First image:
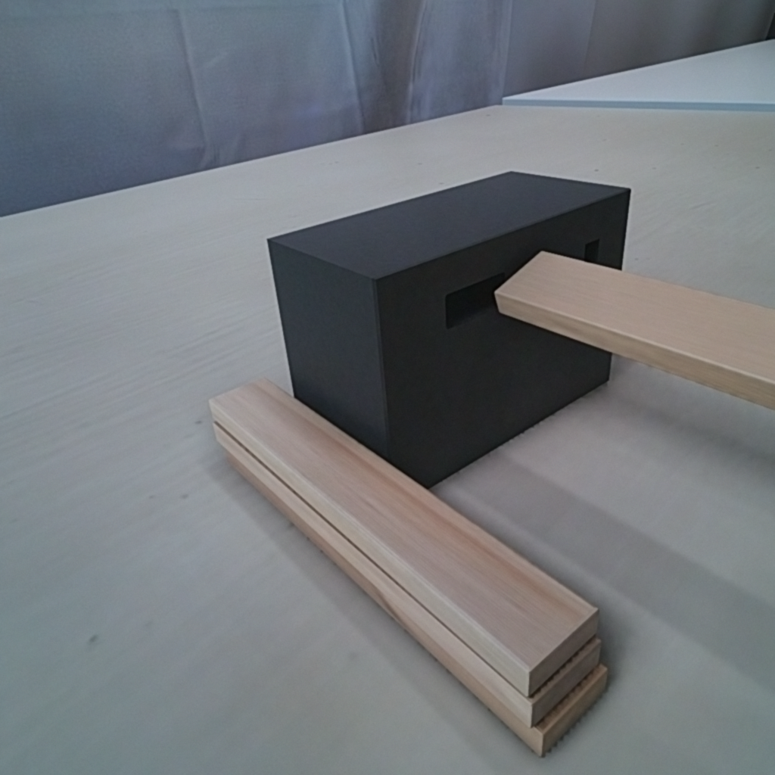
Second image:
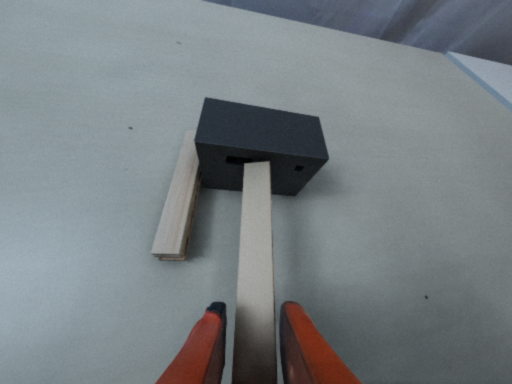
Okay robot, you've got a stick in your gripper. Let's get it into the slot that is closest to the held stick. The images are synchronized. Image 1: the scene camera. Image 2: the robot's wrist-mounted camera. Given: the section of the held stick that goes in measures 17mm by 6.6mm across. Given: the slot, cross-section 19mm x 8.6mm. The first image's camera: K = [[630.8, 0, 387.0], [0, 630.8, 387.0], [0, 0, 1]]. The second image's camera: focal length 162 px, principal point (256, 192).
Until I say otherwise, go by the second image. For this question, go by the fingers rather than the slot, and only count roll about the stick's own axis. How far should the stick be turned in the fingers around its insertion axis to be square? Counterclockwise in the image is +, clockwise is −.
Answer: -12°
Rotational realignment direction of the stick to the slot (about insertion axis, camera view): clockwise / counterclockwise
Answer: clockwise
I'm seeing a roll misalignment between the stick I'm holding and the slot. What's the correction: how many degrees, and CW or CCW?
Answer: 19° CW
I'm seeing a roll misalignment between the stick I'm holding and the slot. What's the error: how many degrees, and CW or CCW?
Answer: 19° CCW
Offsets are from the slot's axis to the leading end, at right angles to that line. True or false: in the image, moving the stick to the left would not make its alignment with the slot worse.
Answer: True
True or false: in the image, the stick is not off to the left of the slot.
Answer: True
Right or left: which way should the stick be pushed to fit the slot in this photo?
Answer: It should be pushed to the left.
